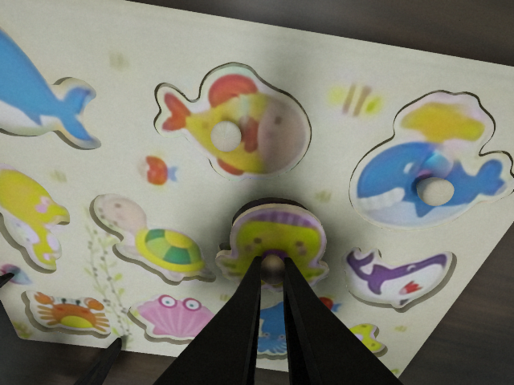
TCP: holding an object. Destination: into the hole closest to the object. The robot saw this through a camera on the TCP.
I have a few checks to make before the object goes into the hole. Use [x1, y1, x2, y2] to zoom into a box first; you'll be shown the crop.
[160, 140, 340, 320]
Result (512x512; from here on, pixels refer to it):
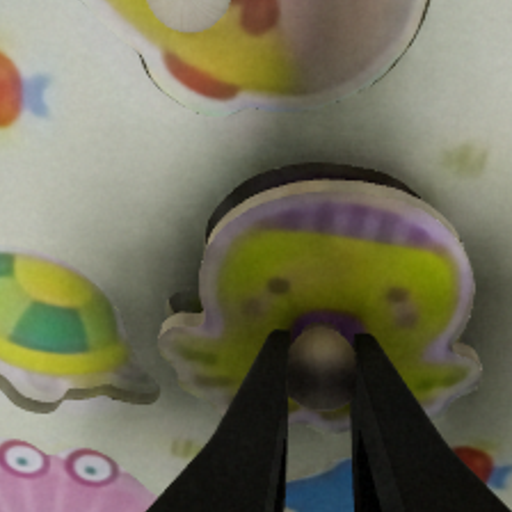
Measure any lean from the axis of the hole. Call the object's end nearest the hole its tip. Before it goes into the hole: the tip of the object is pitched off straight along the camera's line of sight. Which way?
Toward the lens
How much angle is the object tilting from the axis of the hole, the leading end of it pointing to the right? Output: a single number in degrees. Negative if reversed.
1
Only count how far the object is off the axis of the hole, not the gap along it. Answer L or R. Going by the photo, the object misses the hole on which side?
R
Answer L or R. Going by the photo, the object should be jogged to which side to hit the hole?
L
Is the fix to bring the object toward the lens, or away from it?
Away from the lens, 5 mm.
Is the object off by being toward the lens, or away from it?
Toward the lens, 5 mm.
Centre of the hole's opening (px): (317, 300)
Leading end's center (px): (325, 322)
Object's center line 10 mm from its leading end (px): (326, 364)
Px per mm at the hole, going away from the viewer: 4.0
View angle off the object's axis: 44°
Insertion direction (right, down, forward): [0.03, -0.41, 0.91]
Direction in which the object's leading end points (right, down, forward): [0.04, -0.47, 0.88]
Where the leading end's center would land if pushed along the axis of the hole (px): (322, 280)
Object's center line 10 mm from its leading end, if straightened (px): (327, 361)
